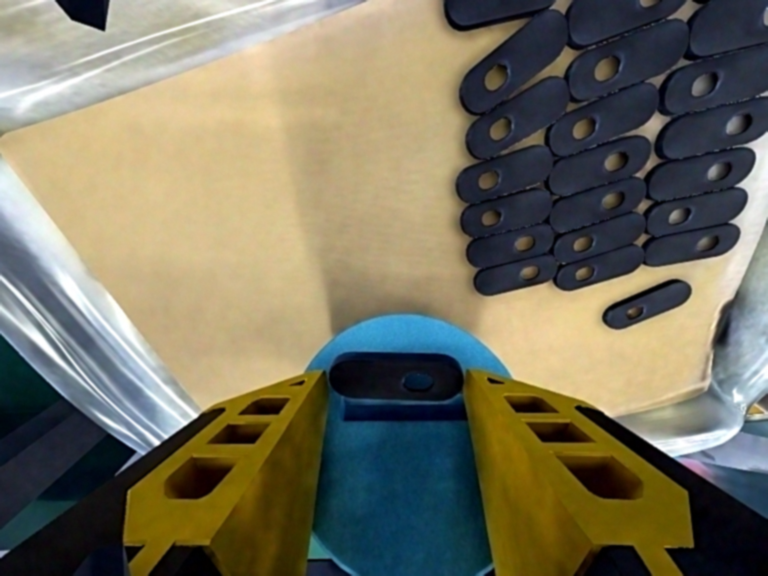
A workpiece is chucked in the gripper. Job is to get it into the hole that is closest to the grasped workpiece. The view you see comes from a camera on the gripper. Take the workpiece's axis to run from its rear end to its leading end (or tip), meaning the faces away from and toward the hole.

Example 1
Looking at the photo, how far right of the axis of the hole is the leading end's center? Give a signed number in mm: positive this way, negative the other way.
-5

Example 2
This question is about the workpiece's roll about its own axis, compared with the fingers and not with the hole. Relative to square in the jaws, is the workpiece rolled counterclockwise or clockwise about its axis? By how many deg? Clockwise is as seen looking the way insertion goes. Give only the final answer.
clockwise, 1 deg

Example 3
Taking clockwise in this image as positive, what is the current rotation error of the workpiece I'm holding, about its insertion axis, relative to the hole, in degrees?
+2°

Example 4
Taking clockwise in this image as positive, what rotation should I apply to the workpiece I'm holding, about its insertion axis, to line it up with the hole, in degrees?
-2°

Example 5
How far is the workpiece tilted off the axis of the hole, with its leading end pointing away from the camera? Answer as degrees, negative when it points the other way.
-21

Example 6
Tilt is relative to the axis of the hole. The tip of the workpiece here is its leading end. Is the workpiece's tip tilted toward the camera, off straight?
Yes.

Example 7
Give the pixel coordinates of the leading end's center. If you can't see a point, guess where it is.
(395, 397)

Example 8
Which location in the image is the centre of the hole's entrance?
(406, 407)

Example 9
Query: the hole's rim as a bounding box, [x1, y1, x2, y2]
[338, 393, 477, 421]

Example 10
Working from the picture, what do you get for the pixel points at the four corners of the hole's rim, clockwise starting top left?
(341, 395), (471, 393), (477, 420), (338, 421)

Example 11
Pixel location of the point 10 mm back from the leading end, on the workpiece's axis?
(395, 377)

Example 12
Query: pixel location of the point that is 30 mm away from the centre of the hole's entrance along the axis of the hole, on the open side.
(409, 374)

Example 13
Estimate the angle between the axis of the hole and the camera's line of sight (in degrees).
19 deg

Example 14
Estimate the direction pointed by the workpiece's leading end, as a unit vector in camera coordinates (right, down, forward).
[0.02, 0.91, 0.42]

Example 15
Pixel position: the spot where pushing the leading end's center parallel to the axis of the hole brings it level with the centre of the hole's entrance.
(395, 406)

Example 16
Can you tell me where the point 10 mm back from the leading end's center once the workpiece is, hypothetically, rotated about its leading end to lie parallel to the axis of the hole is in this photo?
(395, 386)
